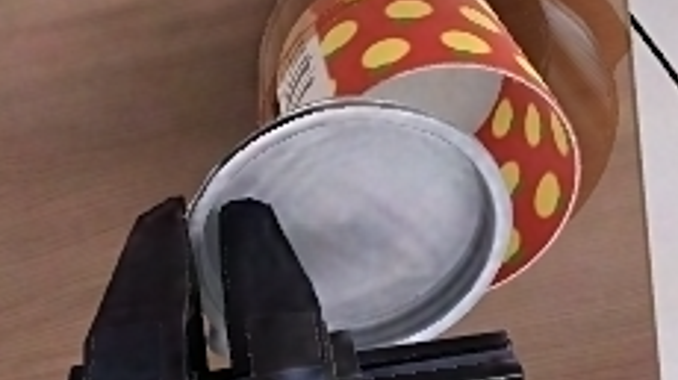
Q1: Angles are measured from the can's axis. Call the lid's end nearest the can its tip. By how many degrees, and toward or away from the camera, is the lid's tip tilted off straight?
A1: 5 degrees, toward the camera.
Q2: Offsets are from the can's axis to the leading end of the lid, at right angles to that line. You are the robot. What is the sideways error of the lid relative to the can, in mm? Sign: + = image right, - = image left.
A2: -21 mm
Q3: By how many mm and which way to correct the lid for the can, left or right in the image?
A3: 21 mm right
